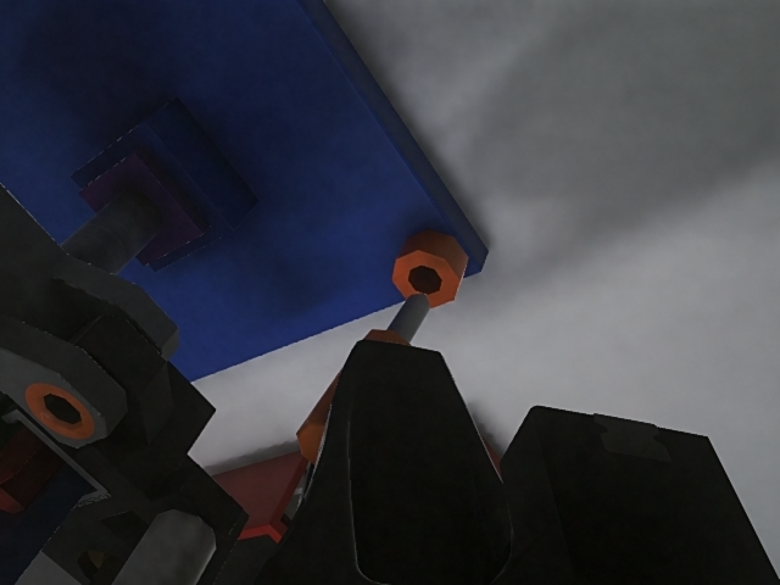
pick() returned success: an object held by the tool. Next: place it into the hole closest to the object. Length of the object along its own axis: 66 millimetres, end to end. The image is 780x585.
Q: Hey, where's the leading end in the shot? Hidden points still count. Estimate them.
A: (422, 298)

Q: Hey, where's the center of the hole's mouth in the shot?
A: (424, 280)

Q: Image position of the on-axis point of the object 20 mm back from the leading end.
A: (398, 335)

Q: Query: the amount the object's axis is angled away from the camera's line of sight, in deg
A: 35.2°

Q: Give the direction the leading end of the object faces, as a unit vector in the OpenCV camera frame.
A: [0.34, -0.48, 0.81]

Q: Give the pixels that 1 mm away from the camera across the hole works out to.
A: 2.6

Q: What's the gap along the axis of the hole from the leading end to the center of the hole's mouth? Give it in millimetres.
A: 12.9 mm

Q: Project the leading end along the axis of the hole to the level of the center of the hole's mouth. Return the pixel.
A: (434, 271)

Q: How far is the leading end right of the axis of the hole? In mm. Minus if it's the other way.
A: 1.5

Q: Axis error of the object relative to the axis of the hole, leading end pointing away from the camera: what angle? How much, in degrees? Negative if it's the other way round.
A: 6.0

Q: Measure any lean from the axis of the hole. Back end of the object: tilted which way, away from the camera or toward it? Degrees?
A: Toward the camera, 6.0°

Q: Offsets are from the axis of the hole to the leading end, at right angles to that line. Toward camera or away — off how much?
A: 4.4 mm toward the camera.

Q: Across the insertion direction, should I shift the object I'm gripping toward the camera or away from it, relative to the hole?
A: I should shift it away from the camera.
